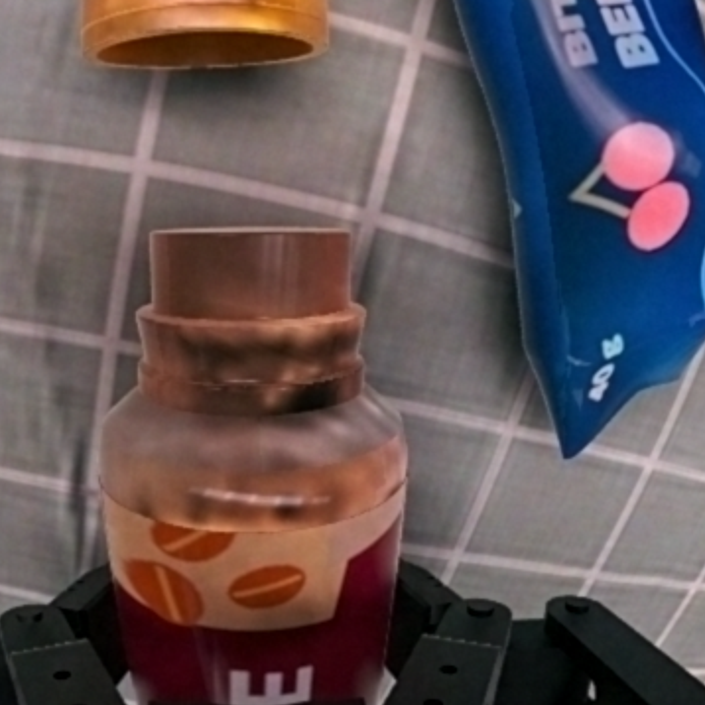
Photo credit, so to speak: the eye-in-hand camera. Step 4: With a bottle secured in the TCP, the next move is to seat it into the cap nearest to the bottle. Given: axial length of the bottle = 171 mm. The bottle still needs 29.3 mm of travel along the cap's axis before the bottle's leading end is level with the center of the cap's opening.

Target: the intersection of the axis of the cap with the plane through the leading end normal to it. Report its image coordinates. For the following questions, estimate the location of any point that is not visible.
x=209, y=231
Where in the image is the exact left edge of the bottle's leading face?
x=150, y=231
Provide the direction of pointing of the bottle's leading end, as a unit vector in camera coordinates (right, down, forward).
[0.01, -0.94, -0.33]
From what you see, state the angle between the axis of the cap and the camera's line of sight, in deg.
80°
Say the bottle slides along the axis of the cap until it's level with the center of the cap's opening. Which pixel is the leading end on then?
x=248, y=52
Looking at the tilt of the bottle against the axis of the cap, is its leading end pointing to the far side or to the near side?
far side
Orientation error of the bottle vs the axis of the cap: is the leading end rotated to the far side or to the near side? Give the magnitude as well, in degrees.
far side, 5°
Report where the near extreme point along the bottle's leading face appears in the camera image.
x=254, y=231
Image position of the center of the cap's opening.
x=205, y=51
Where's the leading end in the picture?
x=250, y=229
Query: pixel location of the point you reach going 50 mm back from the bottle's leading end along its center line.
x=253, y=508
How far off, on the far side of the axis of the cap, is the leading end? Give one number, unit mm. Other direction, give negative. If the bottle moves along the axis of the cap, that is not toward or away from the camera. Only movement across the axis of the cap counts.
1.7
